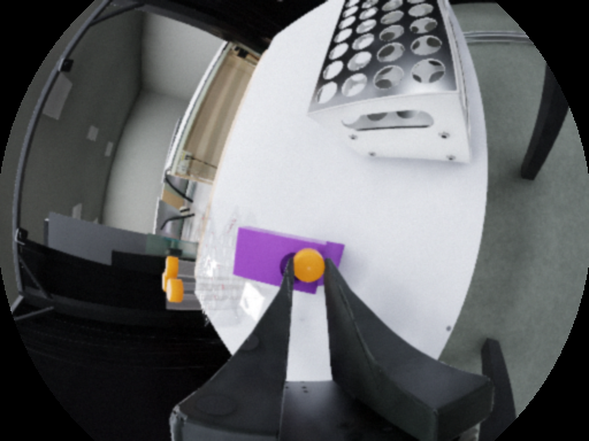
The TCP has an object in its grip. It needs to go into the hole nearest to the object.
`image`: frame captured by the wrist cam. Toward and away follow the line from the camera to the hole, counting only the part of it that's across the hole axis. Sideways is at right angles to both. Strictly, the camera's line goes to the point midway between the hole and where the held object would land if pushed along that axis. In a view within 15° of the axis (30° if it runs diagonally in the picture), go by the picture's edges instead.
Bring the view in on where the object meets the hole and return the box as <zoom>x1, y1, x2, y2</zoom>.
<zoom>250, 210, 370, 330</zoom>
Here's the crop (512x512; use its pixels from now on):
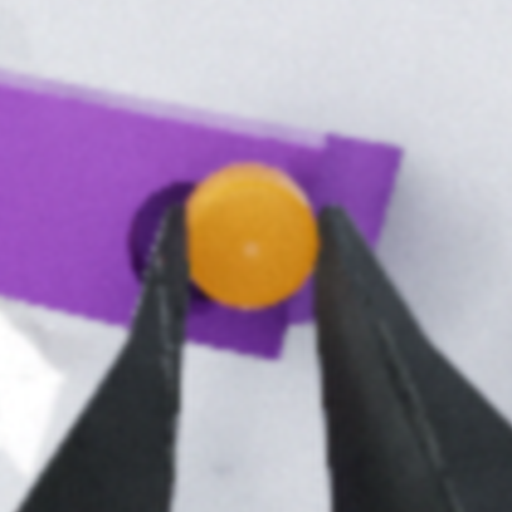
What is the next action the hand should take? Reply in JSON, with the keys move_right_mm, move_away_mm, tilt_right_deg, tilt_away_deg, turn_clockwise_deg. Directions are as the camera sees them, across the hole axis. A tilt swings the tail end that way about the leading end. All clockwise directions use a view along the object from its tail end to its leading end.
{"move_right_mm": -6.0, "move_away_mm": 8.8, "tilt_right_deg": -10, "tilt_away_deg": 0, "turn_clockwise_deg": 0}
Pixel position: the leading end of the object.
(247, 225)
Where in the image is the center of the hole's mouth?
(195, 248)
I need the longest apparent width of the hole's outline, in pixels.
139 px
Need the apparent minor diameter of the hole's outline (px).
131 px
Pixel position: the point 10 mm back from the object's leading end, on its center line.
(251, 246)
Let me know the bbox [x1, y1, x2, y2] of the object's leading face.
[183, 163, 311, 285]
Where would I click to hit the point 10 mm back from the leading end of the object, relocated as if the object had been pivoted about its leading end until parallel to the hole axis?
(241, 241)
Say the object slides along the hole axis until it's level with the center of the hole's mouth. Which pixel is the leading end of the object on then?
(249, 219)
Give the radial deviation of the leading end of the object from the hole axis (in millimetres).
10.7 mm
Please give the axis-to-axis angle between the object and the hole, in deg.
10°
